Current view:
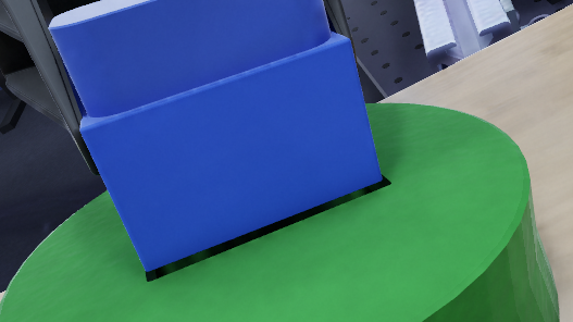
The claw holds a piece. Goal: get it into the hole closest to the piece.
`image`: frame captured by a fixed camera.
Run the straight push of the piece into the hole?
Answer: Not yet. Move the piece 1.7 mm away from the camera. Then guide it straight in.

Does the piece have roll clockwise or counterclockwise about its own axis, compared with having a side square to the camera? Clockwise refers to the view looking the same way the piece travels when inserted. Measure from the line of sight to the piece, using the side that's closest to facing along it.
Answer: counterclockwise

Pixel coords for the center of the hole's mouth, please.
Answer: (259, 205)

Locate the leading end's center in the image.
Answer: (255, 200)

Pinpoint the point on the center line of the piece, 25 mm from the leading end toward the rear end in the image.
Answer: (226, 116)

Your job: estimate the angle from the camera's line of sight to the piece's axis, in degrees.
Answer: 64

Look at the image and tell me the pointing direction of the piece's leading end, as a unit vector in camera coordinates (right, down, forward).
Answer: [0.24, 0.85, 0.46]

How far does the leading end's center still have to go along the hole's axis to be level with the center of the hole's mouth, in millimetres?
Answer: 2.6 mm

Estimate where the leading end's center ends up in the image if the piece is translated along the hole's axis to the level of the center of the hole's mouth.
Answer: (258, 208)

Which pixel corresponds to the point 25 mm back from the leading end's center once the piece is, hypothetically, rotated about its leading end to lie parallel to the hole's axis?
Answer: (225, 116)
